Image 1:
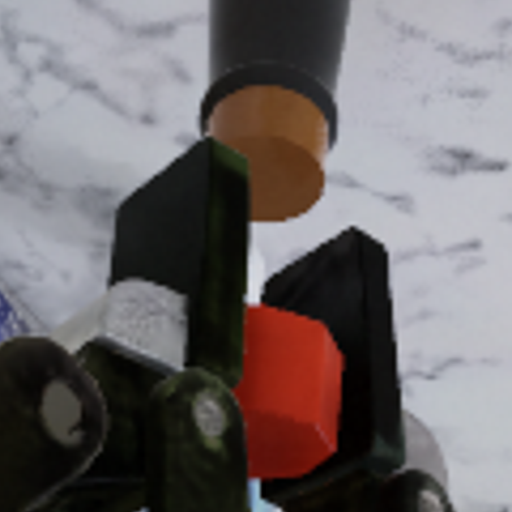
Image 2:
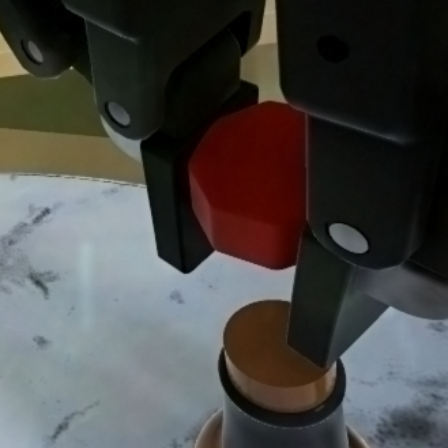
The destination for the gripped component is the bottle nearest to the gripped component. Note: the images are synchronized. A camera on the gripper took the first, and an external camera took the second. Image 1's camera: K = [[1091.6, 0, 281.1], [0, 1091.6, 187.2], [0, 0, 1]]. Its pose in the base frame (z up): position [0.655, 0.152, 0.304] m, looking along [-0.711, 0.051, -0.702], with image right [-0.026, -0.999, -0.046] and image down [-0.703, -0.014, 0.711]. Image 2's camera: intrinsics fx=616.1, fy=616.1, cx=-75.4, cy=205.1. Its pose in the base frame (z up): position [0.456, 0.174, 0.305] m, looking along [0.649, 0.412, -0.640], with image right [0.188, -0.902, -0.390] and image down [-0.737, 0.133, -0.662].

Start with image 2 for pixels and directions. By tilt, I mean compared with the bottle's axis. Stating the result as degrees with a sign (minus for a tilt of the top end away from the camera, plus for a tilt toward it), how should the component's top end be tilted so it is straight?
-8°
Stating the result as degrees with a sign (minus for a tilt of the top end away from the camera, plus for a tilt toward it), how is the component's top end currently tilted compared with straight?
+8°
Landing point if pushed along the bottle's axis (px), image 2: x=277, y=323
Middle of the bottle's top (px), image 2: x=277, y=341
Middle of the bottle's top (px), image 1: x=263, y=180
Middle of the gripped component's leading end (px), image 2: x=272, y=205
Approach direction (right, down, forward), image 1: [0.05, -0.71, 0.70]
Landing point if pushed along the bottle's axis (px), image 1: x=266, y=162
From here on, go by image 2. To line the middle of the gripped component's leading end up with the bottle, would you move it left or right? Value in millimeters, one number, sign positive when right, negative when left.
0
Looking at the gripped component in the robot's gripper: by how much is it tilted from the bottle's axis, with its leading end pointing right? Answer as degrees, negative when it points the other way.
-1
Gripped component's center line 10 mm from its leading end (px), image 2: x=272, y=170
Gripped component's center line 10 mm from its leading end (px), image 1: x=247, y=417
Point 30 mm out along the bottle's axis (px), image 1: x=251, y=329
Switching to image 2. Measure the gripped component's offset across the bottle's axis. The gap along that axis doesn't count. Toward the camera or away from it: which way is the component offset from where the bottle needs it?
Away
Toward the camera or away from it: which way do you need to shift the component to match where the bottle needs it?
Toward
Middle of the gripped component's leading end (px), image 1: x=251, y=349
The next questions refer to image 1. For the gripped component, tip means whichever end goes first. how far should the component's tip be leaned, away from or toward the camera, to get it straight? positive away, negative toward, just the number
+8°
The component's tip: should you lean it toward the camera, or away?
away
